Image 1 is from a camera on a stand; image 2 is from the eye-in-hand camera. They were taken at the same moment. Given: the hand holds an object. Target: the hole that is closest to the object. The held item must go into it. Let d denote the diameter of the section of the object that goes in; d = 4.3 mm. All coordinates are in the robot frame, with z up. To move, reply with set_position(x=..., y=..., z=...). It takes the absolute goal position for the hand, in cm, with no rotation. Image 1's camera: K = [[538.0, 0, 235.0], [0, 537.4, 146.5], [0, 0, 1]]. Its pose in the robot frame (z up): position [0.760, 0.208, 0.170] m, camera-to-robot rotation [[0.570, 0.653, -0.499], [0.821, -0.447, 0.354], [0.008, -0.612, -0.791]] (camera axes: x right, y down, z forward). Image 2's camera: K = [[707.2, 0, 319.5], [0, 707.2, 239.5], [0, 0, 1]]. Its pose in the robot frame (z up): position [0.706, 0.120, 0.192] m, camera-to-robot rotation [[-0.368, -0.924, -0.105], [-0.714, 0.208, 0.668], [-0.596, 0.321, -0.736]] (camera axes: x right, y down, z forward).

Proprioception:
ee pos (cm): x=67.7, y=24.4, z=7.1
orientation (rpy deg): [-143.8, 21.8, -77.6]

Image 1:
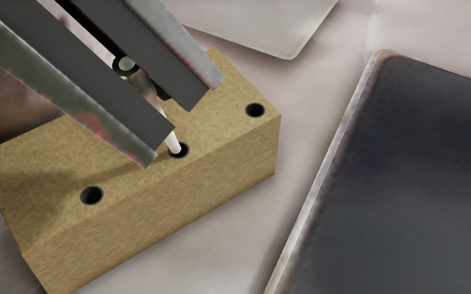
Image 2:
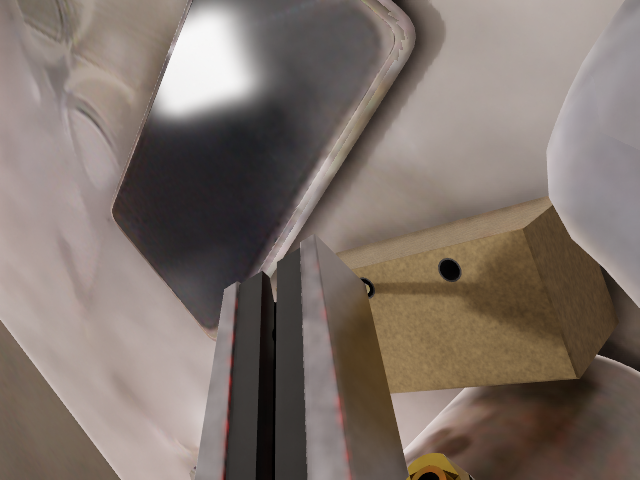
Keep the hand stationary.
set_position(x=67.7, y=24.4, z=7.1)

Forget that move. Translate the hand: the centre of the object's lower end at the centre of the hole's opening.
set_position(x=67.7, y=24.5, z=7.0)
